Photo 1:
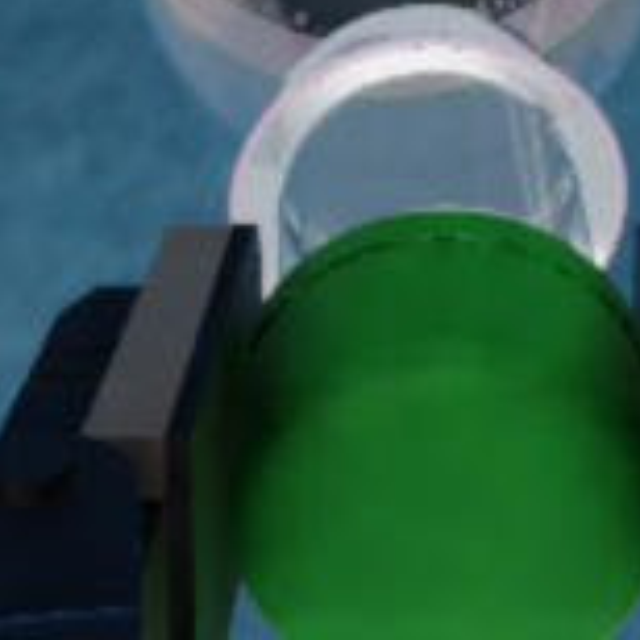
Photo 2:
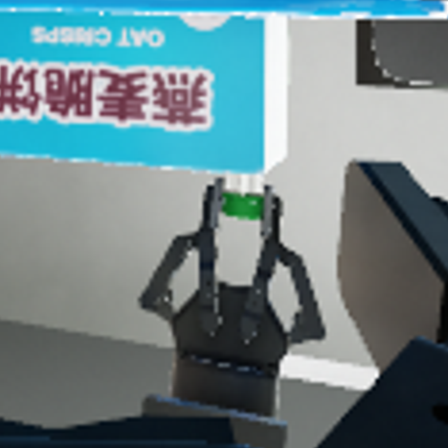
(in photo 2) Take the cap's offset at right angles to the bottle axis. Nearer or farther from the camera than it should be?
farther

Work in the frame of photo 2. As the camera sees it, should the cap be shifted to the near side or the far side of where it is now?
the near side

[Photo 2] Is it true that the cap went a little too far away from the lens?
Yes

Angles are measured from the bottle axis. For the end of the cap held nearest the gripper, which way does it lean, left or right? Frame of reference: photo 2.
left

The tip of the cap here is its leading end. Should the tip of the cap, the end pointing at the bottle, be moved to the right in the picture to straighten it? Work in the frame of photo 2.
No

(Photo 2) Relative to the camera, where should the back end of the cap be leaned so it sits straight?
Away from the camera

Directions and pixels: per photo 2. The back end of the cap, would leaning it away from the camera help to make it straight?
Yes
